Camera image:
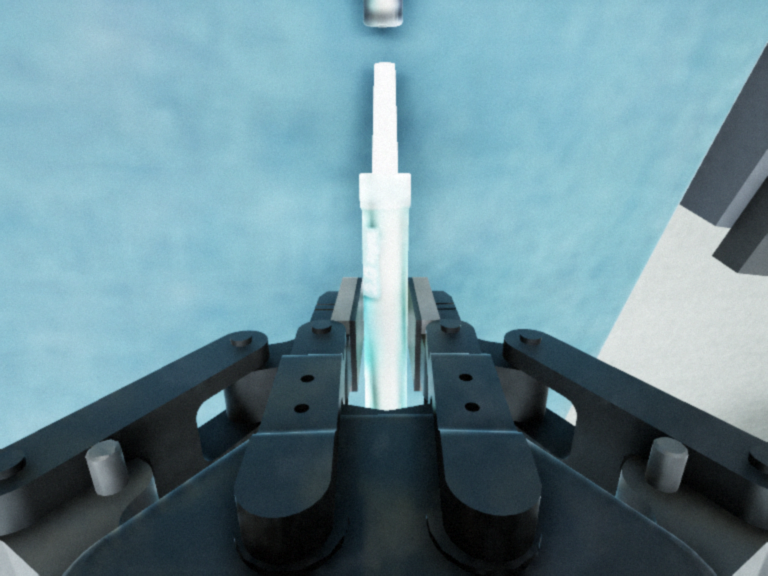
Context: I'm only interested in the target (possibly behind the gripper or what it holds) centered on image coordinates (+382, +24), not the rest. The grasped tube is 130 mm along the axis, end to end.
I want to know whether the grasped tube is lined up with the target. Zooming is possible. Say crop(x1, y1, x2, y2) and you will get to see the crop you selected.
crop(330, 0, 510, 180)
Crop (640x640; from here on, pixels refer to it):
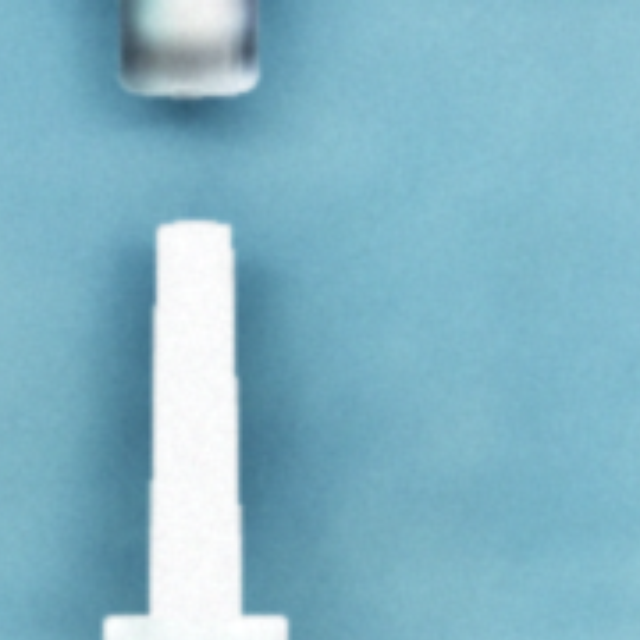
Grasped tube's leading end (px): [194, 228]
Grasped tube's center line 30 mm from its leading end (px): [195, 608]
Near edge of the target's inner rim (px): [187, 96]
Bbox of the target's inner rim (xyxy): [129, 81, 246, 96]
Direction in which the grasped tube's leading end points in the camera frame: [0.00, -0.96, -0.27]
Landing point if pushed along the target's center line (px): [194, 91]
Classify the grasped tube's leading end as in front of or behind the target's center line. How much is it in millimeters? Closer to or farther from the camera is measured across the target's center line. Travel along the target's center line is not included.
Unclear from this view: probably between 8.0 mm in front and 3.0 mm behind. A closer look or another angle would help.
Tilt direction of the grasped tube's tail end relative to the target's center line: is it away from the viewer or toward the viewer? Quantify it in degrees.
Toward, 20°
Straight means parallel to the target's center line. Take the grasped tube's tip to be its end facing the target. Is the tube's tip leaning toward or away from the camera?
It's leaning away from the camera.
